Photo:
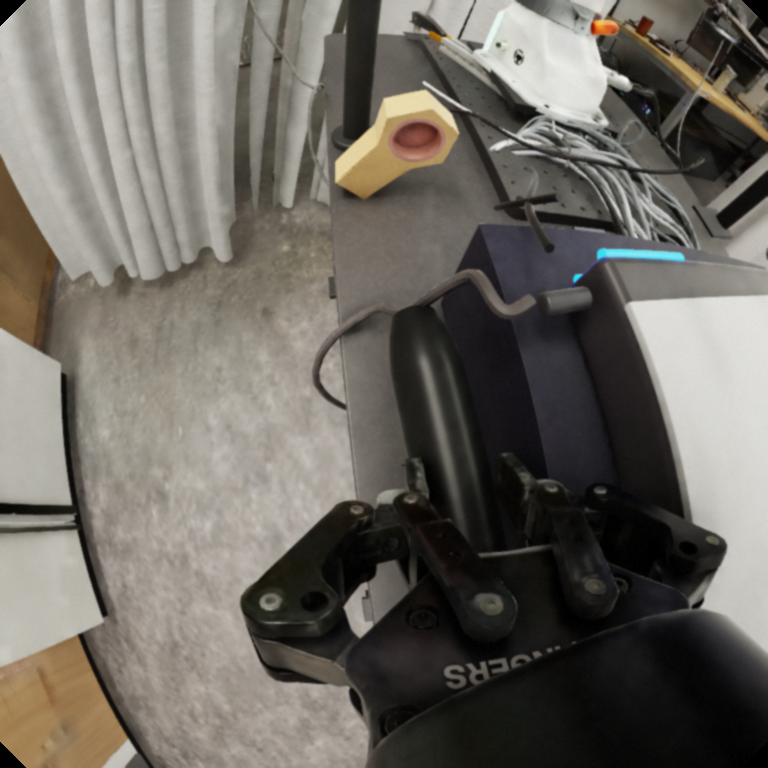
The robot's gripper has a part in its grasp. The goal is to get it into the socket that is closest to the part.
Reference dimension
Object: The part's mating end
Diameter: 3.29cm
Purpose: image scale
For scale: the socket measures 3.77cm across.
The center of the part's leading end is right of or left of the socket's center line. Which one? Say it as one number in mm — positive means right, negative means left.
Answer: -21.4
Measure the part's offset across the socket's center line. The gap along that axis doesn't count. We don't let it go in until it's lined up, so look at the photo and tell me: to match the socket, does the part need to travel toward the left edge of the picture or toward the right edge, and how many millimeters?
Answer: Toward the right edge, 21.4 mm
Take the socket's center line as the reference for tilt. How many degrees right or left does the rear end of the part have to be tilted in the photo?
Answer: 7° left.
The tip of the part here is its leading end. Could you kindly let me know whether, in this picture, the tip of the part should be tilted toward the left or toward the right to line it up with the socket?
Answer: The tip should be tilted toward the right.
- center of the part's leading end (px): (412, 314)
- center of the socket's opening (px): (417, 141)
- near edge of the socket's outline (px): (414, 122)
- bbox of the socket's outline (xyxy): [392, 122, 441, 159]
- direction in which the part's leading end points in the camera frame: [-0.20, -0.94, 0.27]
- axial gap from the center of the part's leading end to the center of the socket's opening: 148.0 mm
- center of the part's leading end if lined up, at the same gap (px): (450, 308)
